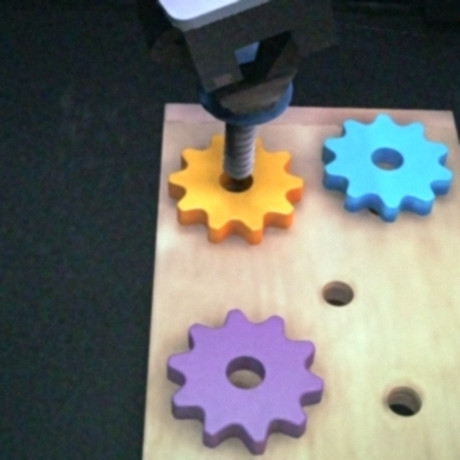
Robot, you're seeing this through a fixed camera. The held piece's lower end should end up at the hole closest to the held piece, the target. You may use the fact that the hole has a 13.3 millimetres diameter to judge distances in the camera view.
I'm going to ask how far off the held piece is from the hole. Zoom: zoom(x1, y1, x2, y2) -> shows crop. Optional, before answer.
zoom(170, 60, 320, 210)
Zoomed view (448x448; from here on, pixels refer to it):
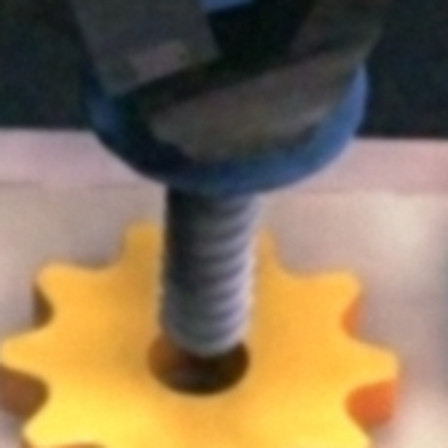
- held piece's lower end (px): [200, 326]
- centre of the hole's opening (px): [197, 358]
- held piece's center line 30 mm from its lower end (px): [212, 175]
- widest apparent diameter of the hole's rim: 101 px
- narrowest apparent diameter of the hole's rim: 72 px
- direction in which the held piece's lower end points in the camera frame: [-0.04, 0.57, 0.82]
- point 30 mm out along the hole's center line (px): [206, 190]
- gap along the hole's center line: 6.3 mm
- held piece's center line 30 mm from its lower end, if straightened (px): [210, 154]
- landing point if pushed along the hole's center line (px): [199, 360]
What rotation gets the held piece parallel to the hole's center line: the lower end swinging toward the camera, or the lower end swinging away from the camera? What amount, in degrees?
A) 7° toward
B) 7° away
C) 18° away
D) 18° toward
A
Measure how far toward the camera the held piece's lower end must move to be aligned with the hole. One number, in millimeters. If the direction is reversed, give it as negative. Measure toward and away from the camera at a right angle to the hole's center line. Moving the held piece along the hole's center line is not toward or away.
-0.3
